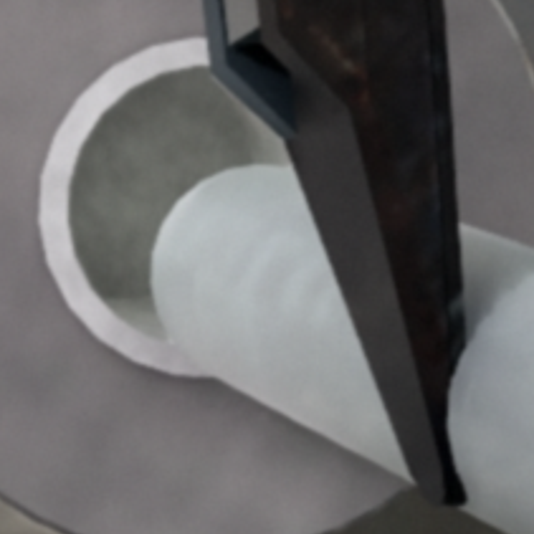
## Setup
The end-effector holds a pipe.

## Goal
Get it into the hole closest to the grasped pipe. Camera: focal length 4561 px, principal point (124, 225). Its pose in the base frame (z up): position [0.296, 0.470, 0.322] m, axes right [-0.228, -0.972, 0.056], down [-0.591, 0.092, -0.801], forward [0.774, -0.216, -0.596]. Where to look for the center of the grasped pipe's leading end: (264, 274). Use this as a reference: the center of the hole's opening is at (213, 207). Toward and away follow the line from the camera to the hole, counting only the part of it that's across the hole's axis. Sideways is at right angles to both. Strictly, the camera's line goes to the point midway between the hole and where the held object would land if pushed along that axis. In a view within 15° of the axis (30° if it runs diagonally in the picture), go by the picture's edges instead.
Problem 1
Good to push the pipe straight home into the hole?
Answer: No. Move the pipe 3.7 mm toward the top of the picture and 6.3 mm to the near side. Then slide it straight in.
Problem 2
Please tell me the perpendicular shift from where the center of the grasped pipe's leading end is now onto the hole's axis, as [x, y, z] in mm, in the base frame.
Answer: [3.2, 3.8, 5.4]
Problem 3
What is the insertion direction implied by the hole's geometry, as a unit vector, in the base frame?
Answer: [0.86, 0.00, -0.50]
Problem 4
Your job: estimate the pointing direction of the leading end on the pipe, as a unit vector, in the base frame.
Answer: [0.86, 0.02, -0.50]
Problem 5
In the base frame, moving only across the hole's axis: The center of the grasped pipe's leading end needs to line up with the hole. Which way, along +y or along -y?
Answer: +y
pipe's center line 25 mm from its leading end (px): (343, 308)
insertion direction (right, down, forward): [-0.23, -0.11, 0.97]
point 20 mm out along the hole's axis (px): (269, 231)
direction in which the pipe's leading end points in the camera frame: [-0.24, -0.10, 0.96]
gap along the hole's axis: 2.2 mm
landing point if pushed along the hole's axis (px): (257, 272)
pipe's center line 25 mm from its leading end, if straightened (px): (338, 309)
